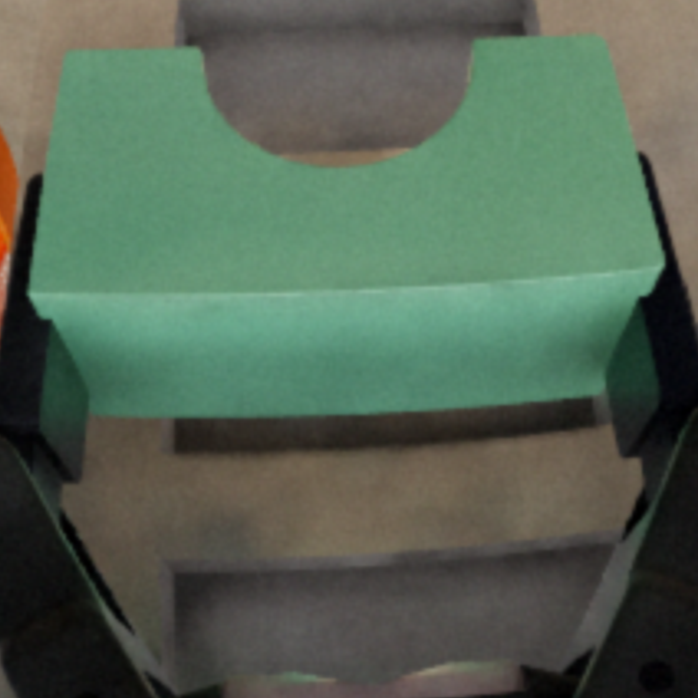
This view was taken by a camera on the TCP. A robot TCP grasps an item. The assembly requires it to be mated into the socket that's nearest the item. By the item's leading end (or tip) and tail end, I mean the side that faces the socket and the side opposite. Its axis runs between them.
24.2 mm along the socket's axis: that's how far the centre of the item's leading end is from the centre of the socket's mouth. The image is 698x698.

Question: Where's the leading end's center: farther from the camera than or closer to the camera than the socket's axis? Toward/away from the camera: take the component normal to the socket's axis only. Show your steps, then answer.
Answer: Leading end at (343, 300), socket at (381, 336)
Gap along the axis ≈ 24.2 mm
Pushed straight in, it lands at (346, 355)
Its miss has a component of 18.3 px closer to the camera
Scale that way ≈ 5.33 px/mm
Offset = 18.3 / 5.33 = 3.4 mm
Final answer: Closer
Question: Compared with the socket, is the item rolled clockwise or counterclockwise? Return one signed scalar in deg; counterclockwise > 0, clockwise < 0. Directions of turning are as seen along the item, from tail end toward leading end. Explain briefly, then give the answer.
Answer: Across its leading end, its midline runs from (100, 305) to (585, 285)
Matched to the socket, that would run from (100, 307) to (585, 283)
So it's rolled about 1° clockwise
Final answer: -1
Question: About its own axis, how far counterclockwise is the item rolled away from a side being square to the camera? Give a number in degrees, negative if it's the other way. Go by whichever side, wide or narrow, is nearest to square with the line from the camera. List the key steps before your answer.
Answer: Across its leading end, its midline runs from (100, 305) to (585, 285)
Square to the camera, that would run from (101, 303) to (585, 286)
So it's rolled about 0°
Final answer: 0
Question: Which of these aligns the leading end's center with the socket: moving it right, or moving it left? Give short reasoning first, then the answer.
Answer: Leading end at (343, 300), socket at (381, 336)
Gap along the axis ≈ 24.2 mm
Pushed straight in, it lands at (346, 355)
Its miss has a component of 35.2 px left
Scale that way ≈ 5.81 px/mm
Offset = 35.2 / 5.81 = 6.1 mm
Final answer: Right
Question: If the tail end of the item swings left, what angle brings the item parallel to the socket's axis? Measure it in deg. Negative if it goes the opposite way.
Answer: 0
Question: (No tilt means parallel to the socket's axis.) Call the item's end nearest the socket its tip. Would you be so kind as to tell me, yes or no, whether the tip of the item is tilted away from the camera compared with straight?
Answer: No
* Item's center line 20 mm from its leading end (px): (340, 231)
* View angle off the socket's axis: 21°
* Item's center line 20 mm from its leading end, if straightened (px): (341, 243)
